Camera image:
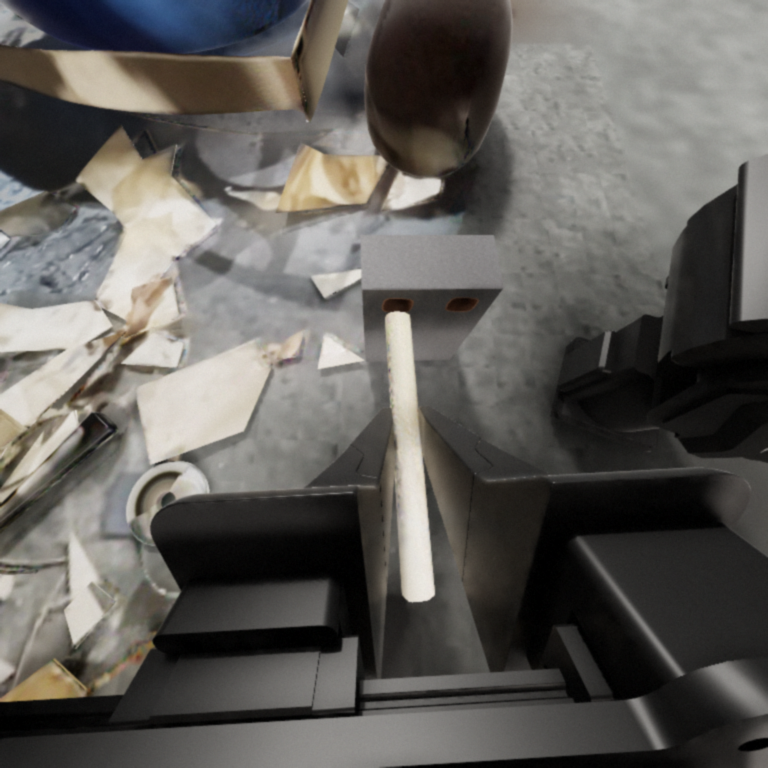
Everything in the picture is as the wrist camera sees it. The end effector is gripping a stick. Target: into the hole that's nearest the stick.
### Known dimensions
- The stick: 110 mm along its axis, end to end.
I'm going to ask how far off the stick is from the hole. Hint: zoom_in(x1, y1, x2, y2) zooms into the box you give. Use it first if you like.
zoom_in(310, 270, 460, 420)
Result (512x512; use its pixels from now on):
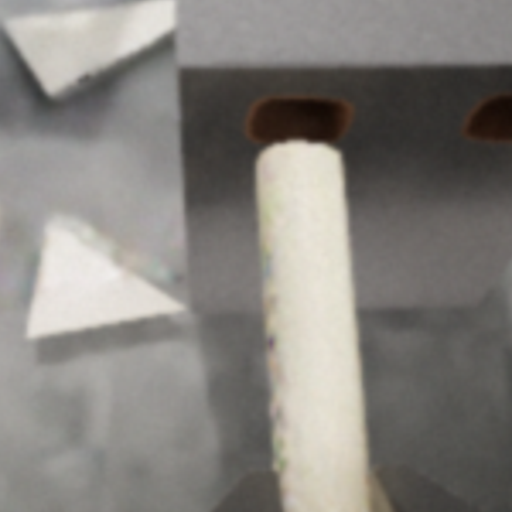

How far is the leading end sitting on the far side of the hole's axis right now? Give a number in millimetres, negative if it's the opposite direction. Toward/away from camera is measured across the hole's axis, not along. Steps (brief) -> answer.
Leading end at [297, 155], hole at [298, 122]
Gap along the axis ≈ 9.3 mm
Pushed straight in, it lands at [293, 95]
Its miss has a component of 27.4 px closer to the camera
Scale that way ≈ 4.0 px/mm
Offset = 27.4 / 4.0 = 6.8 mm
Final answer: -6.8

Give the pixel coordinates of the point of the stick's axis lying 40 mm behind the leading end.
[319, 445]

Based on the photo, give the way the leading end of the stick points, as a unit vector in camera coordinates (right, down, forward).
[-0.05, -0.96, 0.27]

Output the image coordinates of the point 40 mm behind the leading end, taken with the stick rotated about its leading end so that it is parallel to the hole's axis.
[315, 445]
